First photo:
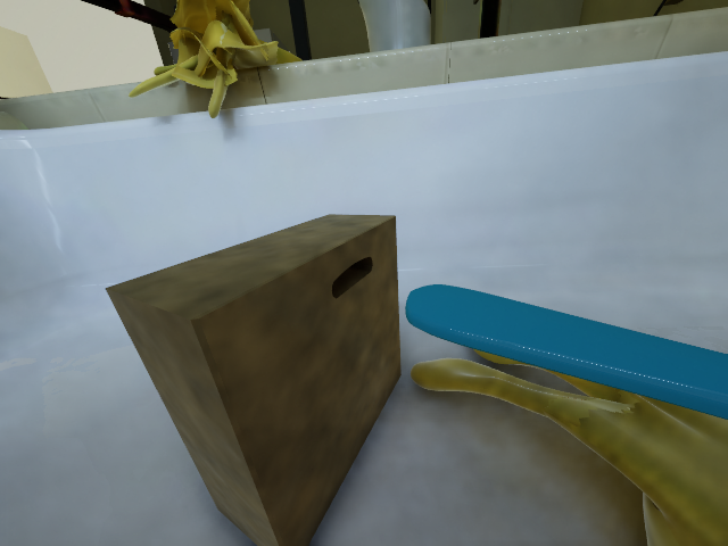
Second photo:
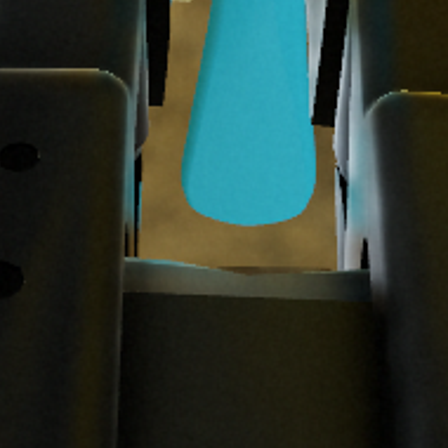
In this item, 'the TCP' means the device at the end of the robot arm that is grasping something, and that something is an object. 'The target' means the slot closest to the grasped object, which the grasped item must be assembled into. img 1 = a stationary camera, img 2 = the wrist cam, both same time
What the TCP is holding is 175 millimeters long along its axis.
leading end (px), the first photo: (410, 297)
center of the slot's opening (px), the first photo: (354, 274)
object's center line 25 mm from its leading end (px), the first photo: (501, 320)
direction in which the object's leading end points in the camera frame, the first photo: [-0.79, -0.17, 0.58]
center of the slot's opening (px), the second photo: (272, 284)
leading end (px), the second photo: (244, 214)
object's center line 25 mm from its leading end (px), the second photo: (248, 156)
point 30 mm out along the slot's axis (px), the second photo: (254, 223)
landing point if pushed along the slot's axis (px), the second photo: (255, 249)
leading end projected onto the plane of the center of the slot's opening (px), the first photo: (361, 289)

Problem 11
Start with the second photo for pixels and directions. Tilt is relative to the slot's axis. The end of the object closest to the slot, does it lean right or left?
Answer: It leans left.

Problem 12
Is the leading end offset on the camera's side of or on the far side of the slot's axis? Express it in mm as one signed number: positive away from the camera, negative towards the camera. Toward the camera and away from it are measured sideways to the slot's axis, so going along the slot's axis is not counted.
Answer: 8

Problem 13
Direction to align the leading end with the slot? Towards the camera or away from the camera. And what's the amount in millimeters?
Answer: 8 mm towards

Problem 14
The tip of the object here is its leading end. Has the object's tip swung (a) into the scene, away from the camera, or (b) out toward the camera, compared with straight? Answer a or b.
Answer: a

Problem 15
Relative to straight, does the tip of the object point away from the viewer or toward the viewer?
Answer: away

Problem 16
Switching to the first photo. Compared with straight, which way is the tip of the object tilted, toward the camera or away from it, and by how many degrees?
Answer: Away from the camera, 7°

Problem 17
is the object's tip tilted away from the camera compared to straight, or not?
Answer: yes
